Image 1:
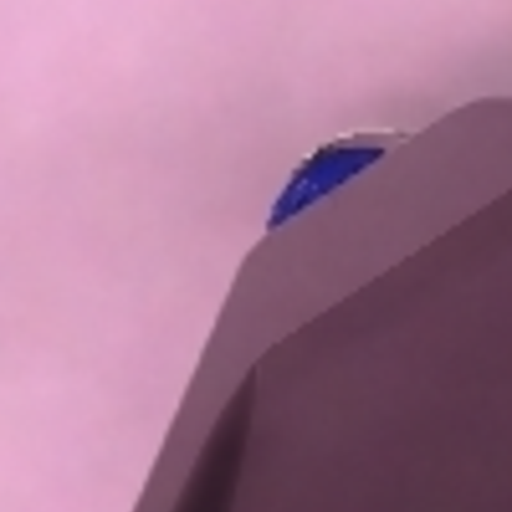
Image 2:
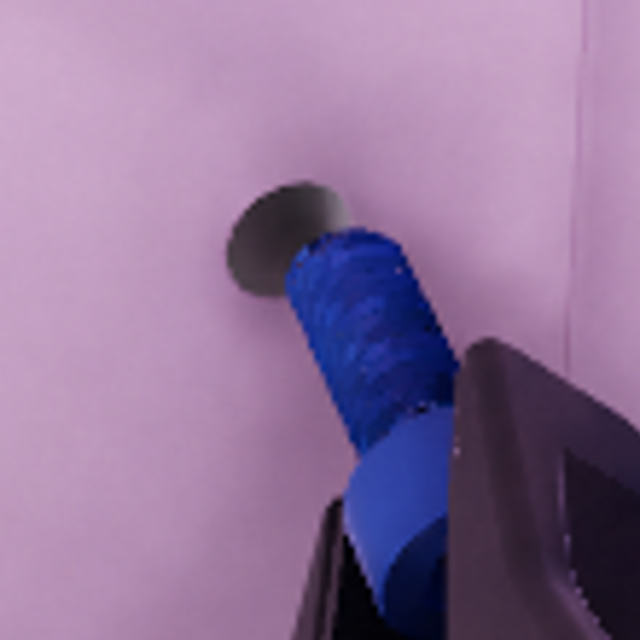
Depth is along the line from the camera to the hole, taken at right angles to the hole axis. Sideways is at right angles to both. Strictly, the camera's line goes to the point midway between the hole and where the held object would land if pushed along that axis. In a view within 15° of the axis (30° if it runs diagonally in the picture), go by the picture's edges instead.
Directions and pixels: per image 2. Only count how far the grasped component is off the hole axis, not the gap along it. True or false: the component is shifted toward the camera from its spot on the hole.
True
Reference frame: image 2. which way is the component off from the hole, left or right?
right
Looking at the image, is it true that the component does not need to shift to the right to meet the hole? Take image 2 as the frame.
Yes
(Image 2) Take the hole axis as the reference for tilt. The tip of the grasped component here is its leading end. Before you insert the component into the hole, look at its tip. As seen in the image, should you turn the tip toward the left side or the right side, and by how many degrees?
The left side, 9.0 degrees
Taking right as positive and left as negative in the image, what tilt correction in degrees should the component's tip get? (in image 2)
-9.0°
